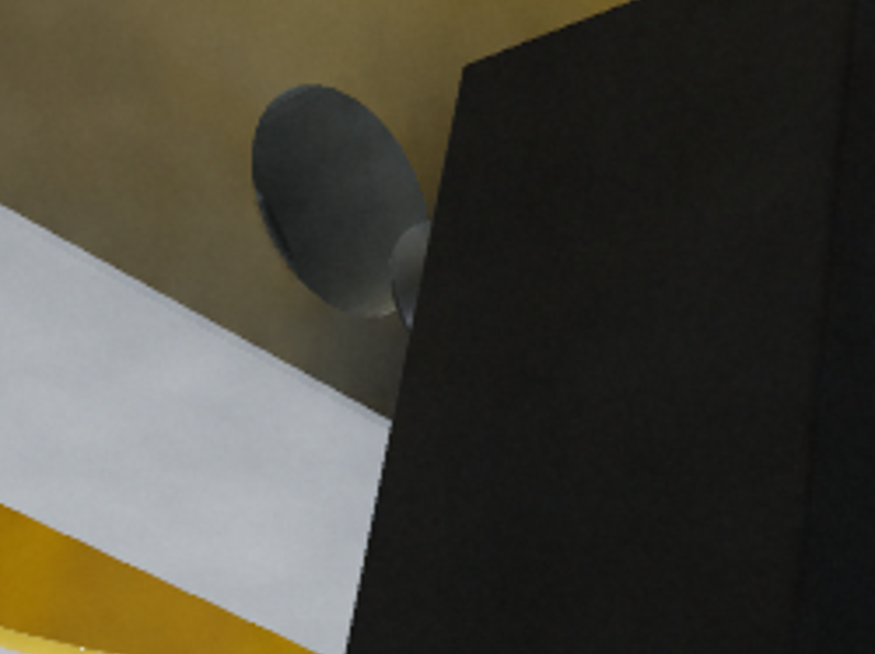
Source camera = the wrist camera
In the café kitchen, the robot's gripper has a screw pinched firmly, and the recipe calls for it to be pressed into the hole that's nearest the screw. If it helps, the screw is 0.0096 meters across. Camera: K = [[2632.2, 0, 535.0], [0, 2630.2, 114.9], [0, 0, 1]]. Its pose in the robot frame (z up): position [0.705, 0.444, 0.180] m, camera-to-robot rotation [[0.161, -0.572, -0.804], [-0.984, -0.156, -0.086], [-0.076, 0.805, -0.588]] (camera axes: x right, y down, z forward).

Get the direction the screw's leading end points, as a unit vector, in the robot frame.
[-0.75, 0.66, 0.05]
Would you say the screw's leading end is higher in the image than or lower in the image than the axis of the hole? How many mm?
Lower, 8.2 mm
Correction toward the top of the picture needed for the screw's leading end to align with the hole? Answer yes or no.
Yes
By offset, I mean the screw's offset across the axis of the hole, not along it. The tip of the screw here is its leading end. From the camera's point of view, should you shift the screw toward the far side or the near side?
The near side
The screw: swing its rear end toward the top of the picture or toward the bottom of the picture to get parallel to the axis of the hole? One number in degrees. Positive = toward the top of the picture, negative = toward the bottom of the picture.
-0.1
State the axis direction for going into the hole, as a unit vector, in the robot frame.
[-0.78, 0.62, 0.00]
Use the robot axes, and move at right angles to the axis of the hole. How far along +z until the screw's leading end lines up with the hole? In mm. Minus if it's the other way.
-5.0
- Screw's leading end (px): (435, 300)
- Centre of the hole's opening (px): (343, 199)
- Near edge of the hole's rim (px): (267, 230)
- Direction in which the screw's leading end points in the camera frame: [-0.77, 0.37, 0.51]
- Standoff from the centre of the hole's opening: 2.4 mm
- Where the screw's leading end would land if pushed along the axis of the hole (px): (408, 311)
